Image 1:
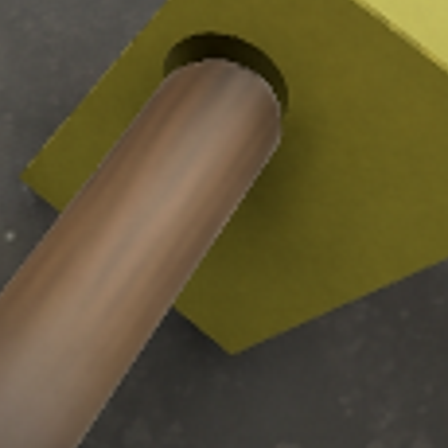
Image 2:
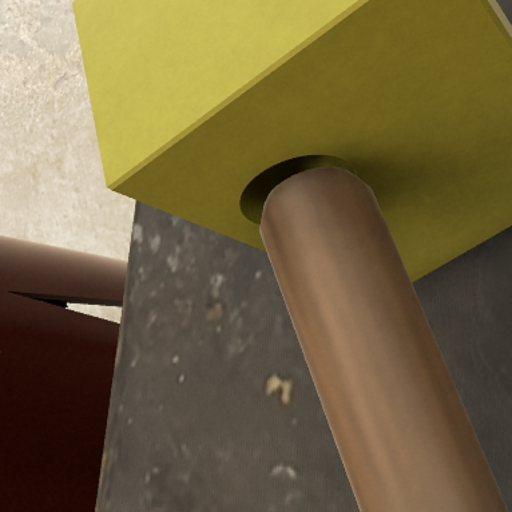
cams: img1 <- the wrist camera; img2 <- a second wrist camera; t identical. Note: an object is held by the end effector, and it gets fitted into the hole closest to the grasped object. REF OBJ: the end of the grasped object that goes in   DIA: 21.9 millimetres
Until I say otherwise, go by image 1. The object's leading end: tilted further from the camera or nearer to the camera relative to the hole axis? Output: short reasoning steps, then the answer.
If it were straight, the object would be seen about 43° from end-on
It's seen about 47° from end-on
Its back end leans 47 - 43 = 4° further from the camera, so its leading end points nearer to the camera
Answer: Nearer
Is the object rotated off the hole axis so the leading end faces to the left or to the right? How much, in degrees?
Right, 1°
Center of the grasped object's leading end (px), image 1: [230, 97]
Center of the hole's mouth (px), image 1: [222, 87]
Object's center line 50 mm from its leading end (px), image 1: [82, 303]
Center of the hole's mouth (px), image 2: [299, 193]
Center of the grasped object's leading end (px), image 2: [309, 192]
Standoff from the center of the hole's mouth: 1.2 mm
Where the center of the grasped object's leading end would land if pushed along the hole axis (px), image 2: [307, 186]
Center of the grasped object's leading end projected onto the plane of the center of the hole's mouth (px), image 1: [233, 94]
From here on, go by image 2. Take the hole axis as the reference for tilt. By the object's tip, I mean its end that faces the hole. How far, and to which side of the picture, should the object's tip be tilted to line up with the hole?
2° to the right
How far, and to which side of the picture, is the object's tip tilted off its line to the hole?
2° to the left
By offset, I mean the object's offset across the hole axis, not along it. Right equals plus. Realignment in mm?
-1.7 mm
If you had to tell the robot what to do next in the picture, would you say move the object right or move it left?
I'd say move it left.
